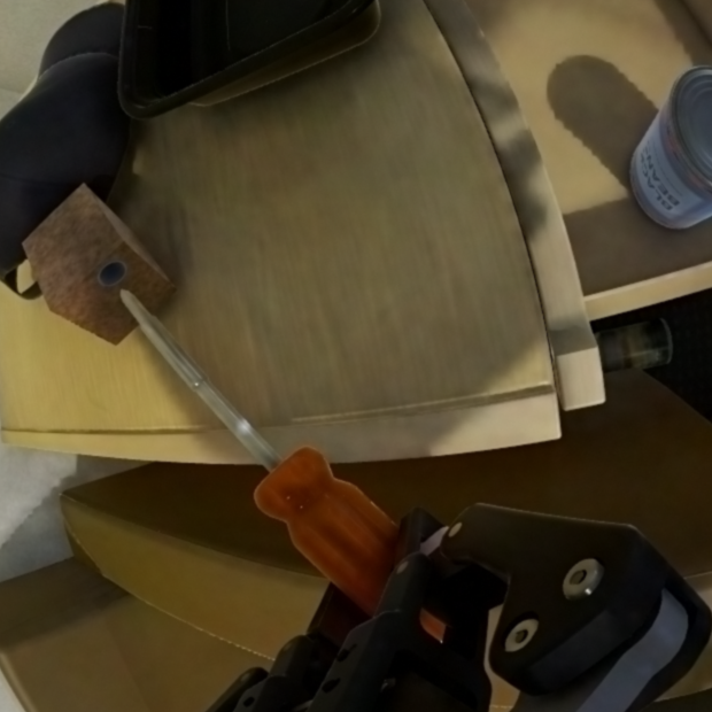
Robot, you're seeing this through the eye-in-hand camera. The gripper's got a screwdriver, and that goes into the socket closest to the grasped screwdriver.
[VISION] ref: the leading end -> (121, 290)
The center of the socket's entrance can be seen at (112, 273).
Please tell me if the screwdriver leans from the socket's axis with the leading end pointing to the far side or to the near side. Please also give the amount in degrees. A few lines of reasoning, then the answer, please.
If it were straight, the screwdriver would be seen about 50° from end-on
It's seen about 52° from end-on
Its rear end leans 52 - 50 = 2° to the far side, so its leading end points to the near side
Final answer: near side, 2°
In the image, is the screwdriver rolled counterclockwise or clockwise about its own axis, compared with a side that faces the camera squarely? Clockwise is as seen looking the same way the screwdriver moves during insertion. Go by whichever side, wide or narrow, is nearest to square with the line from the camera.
counterclockwise
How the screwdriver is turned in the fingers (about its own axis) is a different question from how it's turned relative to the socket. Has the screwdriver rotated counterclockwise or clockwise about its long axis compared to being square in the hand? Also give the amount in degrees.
clockwise, 4°
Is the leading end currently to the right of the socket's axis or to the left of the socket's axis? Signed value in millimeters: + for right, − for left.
-0.5
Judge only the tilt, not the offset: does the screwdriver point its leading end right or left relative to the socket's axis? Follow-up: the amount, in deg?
left, 5°
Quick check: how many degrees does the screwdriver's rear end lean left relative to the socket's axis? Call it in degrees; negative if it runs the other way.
-5
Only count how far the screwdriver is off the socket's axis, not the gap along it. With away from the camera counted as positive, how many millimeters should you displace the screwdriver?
5.2 mm
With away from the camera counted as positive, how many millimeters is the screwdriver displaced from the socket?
-5.2 mm
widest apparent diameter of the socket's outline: 28 px
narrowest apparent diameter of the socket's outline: 19 px
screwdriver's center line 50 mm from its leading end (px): (189, 371)
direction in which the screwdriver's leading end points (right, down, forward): [-0.68, -0.63, 0.37]
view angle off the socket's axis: 48°
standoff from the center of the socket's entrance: 15.9 mm
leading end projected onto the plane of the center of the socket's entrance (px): (107, 267)
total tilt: 5°
